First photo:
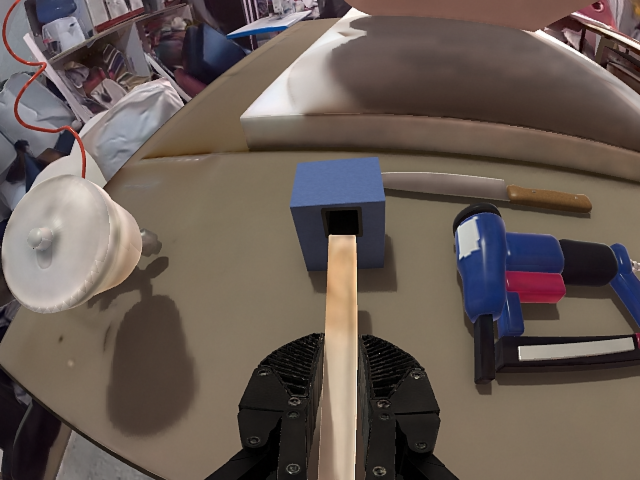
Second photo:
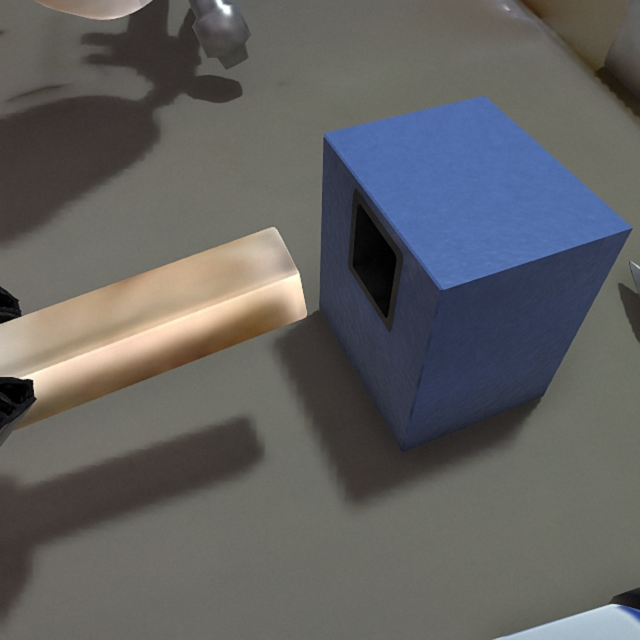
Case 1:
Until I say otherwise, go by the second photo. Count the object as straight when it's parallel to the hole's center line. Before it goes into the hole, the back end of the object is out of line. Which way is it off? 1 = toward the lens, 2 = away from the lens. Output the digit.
2

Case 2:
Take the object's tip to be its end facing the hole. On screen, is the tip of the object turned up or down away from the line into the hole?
up

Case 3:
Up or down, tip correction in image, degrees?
Down 4.3°

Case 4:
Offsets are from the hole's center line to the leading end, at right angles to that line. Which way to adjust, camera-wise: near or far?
Far.

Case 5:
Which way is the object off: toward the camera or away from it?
Toward the camera, 5 mm.

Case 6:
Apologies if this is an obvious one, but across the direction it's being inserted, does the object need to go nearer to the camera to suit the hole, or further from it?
further

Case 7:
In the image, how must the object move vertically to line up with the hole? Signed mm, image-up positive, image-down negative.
-4 mm
